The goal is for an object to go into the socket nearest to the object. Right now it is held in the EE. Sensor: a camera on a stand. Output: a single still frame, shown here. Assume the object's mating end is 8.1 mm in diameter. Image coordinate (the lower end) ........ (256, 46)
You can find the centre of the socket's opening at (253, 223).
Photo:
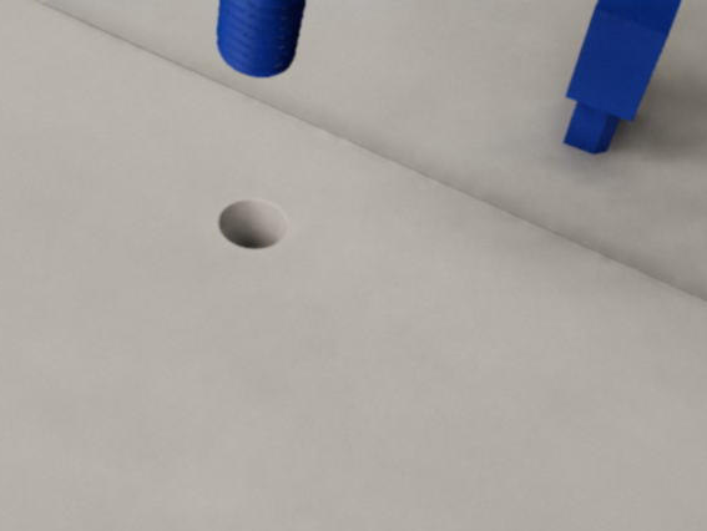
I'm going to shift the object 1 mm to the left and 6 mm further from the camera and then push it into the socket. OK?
Not yet. Swing the object's upper end 7 deg to the left and 12 deg further from the camera, pivoting on its lower end. Then make that move, and guide it straight in.
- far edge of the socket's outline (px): (253, 199)
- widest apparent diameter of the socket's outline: 67 px
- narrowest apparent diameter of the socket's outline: 48 px
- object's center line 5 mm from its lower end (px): (261, 8)
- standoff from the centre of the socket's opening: 31 mm
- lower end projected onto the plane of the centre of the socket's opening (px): (258, 255)
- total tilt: 14 deg
